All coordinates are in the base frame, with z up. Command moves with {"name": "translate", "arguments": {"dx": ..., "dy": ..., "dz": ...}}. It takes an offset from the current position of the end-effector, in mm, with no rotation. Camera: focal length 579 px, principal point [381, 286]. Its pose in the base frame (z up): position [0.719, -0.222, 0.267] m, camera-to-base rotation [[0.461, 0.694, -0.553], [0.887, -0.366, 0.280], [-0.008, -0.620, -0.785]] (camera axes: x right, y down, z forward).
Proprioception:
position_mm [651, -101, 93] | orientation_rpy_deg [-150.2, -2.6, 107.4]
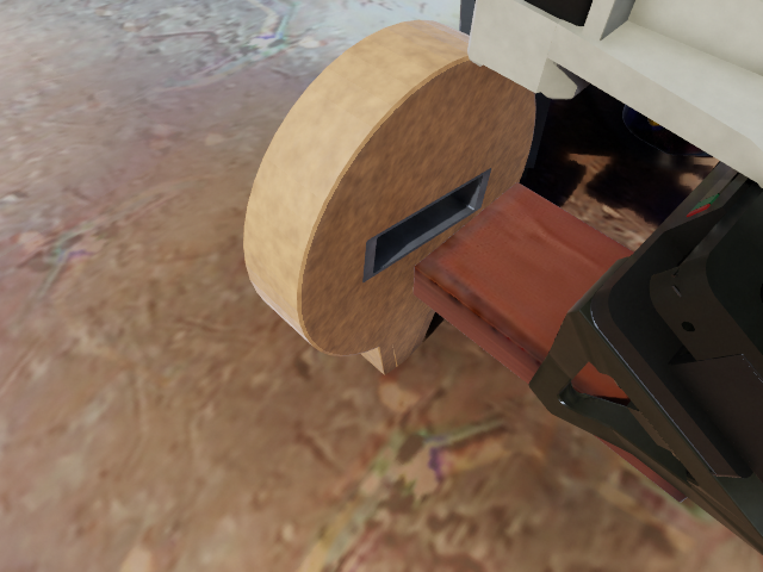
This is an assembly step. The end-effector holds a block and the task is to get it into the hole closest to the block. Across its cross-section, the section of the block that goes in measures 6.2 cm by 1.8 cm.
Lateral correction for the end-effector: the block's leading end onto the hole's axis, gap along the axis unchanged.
{"name": "translate", "arguments": {"dx": 2, "dy": -6, "dz": 3}}
